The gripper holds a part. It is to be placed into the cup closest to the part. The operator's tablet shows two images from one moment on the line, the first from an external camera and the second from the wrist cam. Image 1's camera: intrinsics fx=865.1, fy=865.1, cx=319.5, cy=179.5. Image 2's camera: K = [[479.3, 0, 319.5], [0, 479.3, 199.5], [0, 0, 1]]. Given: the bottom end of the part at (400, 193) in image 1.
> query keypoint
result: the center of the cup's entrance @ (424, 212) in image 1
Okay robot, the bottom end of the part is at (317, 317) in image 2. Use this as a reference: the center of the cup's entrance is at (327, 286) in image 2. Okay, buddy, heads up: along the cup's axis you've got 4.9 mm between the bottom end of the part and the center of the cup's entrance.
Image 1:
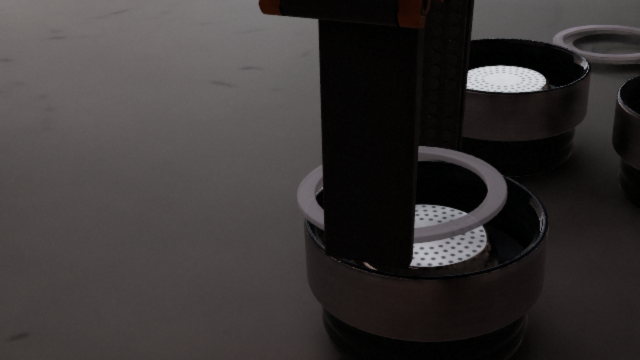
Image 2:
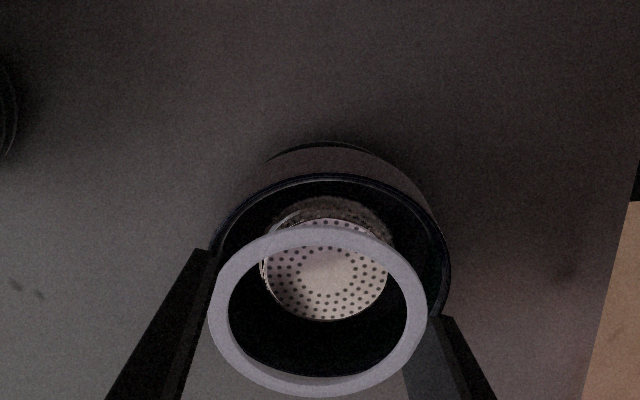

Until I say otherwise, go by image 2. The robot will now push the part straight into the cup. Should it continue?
No. Move the part 3.1 mm to the right and 6.2 mm toward the viewer. Then guide it straight in.
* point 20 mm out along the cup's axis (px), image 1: (425, 147)
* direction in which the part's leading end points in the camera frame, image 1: [0.07, 0.90, 0.43]
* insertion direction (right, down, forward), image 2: [-0.02, -0.44, 0.90]
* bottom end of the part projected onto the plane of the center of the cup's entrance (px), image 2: (317, 305)
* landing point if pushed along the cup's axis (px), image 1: (400, 208)

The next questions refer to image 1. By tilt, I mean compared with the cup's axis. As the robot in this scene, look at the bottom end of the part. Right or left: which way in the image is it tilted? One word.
right

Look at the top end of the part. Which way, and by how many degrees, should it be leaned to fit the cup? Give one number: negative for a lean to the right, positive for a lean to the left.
-2°
